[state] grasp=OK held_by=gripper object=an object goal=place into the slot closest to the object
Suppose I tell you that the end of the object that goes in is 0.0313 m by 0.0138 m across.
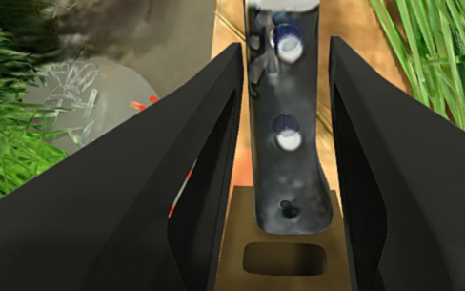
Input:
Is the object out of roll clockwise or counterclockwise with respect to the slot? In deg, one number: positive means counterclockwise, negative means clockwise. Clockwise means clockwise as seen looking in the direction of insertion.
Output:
-1

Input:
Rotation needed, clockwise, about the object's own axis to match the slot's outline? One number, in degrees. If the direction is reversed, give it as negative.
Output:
-1

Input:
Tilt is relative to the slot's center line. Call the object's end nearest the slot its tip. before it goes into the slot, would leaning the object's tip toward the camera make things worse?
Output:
no

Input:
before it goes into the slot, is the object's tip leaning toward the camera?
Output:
no

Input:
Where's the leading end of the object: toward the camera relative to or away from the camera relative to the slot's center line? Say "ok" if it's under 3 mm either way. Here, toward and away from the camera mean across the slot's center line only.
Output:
ok

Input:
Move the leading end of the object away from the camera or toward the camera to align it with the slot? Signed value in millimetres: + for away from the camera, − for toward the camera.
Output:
-2

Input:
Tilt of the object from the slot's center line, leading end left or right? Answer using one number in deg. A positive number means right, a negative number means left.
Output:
-1

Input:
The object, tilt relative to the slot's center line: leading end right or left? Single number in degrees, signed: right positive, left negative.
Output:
-1

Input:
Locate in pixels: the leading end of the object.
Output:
(288, 224)

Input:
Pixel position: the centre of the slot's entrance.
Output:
(285, 258)

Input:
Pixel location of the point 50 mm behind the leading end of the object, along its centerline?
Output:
(301, 119)

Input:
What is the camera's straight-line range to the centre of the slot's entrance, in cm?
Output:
16.7 cm

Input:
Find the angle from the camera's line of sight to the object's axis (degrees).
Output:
37 degrees

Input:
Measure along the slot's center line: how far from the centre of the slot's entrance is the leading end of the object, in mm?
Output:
12 mm

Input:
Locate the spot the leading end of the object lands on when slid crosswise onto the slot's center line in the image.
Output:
(287, 228)

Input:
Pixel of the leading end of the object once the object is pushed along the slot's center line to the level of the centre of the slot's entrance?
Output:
(285, 254)
